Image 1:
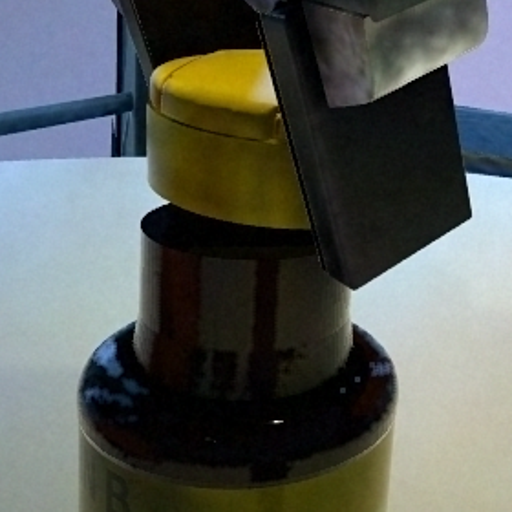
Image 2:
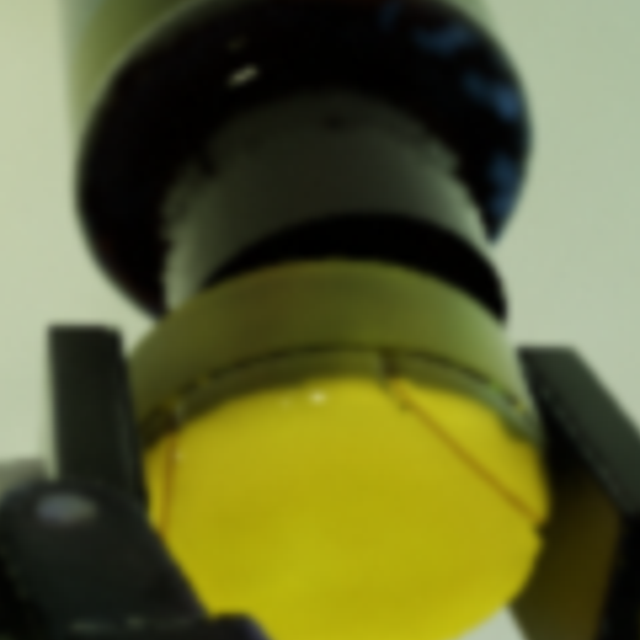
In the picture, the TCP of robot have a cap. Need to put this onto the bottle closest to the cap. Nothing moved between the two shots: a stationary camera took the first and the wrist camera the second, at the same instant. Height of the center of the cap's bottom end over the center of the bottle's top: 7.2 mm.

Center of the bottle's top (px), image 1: (250, 223)
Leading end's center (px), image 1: (283, 181)
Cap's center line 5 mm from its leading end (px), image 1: (286, 149)
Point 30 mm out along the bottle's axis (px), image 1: (259, 25)
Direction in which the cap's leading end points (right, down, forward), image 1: [-0.12, 0.96, 0.26]
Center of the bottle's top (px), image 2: (339, 339)
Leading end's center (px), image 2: (311, 415)
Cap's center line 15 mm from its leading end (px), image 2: (327, 533)
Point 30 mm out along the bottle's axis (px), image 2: (398, 578)
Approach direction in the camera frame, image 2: [-0.01, -0.72, 0.69]
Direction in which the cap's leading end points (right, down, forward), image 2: [0.05, -0.72, 0.69]
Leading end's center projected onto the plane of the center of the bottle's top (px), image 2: (300, 364)
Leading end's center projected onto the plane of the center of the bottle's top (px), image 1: (281, 226)
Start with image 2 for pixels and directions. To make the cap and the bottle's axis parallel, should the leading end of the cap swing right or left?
Left
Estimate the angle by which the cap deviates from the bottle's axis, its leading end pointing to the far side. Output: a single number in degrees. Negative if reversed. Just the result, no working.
1
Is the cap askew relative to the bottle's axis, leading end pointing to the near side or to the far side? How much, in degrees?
Far side, 1°
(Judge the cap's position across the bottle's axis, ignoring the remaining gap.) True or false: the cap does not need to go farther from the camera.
True
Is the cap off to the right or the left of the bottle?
It's off to the left.
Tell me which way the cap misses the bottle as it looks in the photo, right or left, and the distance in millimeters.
Left, 4 millimeters
